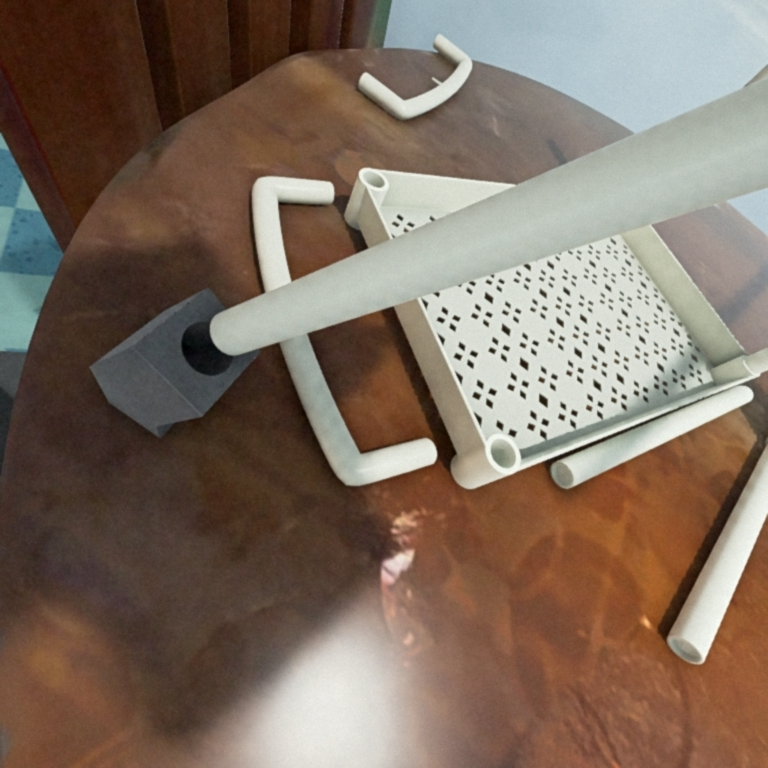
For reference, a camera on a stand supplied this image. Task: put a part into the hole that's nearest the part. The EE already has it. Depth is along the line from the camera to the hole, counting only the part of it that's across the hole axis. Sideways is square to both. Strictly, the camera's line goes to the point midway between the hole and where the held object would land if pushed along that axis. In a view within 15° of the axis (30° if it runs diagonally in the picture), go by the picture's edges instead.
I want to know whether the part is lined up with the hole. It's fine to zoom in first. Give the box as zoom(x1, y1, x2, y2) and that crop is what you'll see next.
zoom(140, 250, 370, 480)
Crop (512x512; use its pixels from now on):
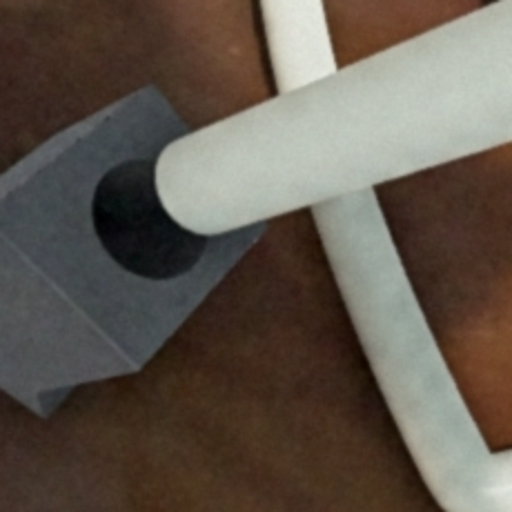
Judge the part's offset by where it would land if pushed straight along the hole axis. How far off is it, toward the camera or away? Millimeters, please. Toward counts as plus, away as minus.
-6.6 mm
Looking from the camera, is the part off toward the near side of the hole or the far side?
Far side
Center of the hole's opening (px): (153, 219)
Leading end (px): (200, 186)
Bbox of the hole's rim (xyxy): [91, 159, 208, 279]
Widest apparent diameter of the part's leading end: 103 px
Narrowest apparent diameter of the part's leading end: 81 px
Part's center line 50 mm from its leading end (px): (439, 98)
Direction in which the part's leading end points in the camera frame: [-0.82, 0.15, 0.55]
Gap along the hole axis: 5.4 mm
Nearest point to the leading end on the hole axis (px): (173, 212)
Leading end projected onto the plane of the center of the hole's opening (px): (180, 194)
